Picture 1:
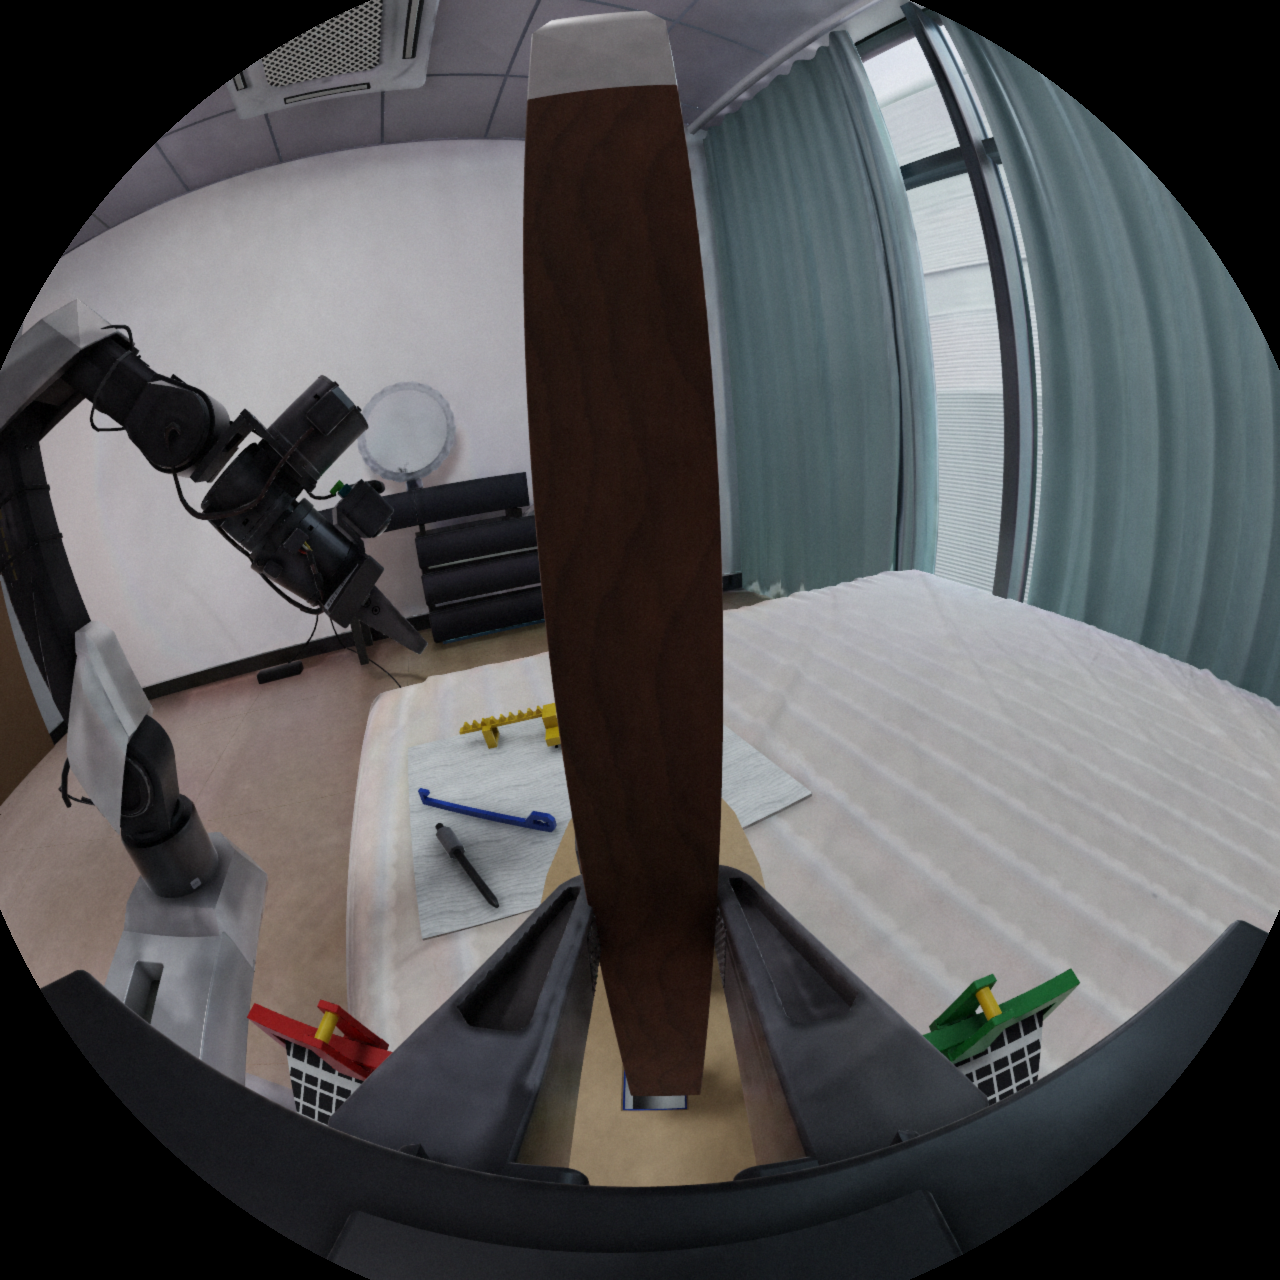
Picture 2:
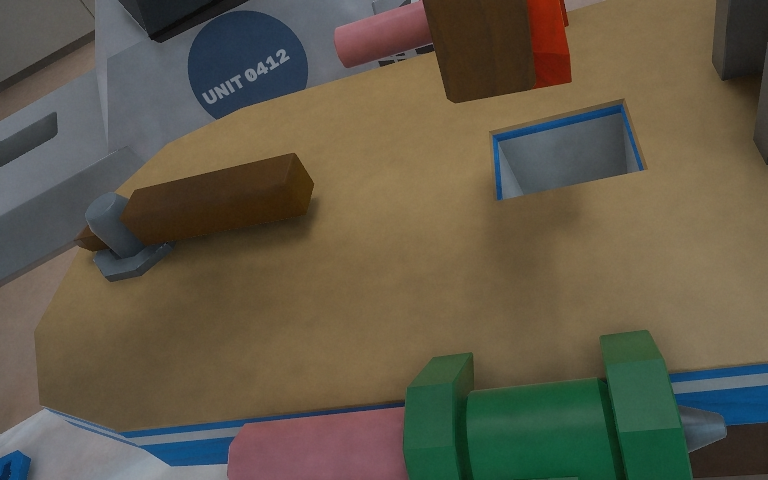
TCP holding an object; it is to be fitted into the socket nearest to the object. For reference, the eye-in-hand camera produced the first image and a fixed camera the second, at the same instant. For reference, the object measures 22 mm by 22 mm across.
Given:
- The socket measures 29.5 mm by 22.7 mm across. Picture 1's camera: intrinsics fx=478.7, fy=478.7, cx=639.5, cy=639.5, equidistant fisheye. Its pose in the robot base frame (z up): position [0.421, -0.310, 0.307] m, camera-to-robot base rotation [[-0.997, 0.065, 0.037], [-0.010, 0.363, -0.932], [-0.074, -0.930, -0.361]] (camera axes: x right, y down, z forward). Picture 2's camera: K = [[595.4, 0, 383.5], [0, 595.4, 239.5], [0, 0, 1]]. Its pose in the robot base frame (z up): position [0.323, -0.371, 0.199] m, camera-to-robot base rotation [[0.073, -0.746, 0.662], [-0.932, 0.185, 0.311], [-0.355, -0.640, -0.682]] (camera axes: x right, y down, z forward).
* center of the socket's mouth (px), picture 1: (654, 1075)
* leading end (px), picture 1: (666, 1069)
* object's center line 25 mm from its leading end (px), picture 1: (664, 1041)
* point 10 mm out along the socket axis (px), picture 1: (653, 1068)
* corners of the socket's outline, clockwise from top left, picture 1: (623, 1042), (684, 1040), (687, 1109), (621, 1110)
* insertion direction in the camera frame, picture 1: [0.07, 0.93, 0.36]
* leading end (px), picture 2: (507, 63)
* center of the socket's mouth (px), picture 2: (560, 148)
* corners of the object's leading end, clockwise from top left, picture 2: (452, 44), (560, 22), (572, 85), (450, 107)
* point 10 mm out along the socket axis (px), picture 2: (553, 114)
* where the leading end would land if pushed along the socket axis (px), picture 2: (534, 170)
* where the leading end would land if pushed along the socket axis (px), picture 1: (668, 1089)

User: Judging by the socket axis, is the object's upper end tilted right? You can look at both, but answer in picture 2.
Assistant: yes

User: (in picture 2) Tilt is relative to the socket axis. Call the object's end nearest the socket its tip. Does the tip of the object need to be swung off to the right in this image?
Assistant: Yes.

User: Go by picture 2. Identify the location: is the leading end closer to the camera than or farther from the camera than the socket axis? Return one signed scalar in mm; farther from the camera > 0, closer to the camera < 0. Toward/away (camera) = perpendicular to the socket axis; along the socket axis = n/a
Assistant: -5

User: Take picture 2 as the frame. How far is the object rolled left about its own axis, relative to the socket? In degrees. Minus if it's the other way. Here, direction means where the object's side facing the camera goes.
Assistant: +1

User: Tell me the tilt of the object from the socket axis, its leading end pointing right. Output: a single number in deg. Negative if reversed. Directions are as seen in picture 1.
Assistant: -1
